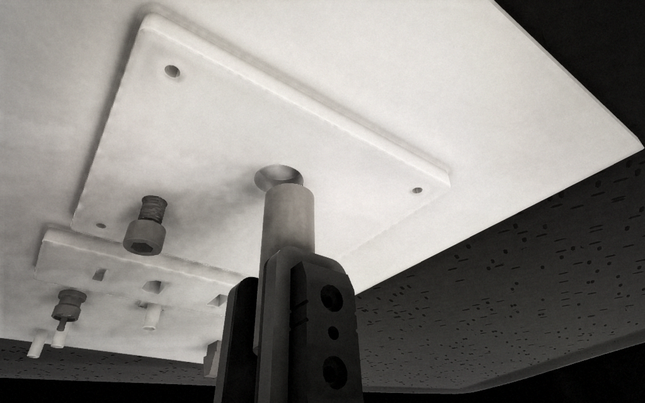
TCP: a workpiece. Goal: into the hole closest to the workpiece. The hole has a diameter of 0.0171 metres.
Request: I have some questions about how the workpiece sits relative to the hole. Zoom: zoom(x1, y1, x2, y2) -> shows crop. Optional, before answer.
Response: zoom(250, 120, 430, 300)
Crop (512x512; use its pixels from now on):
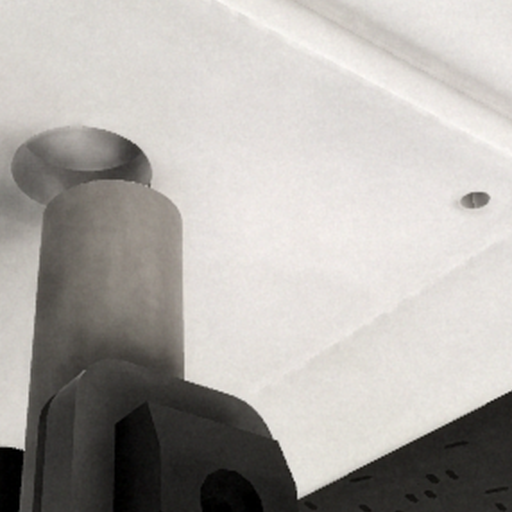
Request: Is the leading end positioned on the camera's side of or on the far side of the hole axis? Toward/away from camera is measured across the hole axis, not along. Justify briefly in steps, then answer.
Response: Leading end at (112, 220), hole at (81, 173)
Gap along the axis ≈ 10.6 mm
Pushed straight in, it lands at (115, 149)
Its miss has a component of 26.0 px towards the camera
Scale that way ≈ 5.14 px/mm
Offset = 26.0 / 5.14 = 5.1 mm
Final answer: camera's side
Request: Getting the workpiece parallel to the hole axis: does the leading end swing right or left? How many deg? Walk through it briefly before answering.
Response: Leading end at (112, 220)
10 mm back along its center line: (110, 293)
If it were straight, that would be at (110, 293)
The difference has a component of 0.4 px right
At about 9.09 px/mm, that's 0.4 / 9.09 = 0.0 mm
Its back end leans asin(0.0 / 10) = 0° that way
Final answer: 0 deg
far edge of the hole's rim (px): (80, 214)
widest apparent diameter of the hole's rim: 139 px
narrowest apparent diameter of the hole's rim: 86 px
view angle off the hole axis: 52 deg
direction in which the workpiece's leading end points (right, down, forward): [-0.02, -0.81, 0.58]
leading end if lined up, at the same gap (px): (77, 243)
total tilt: 0 deg
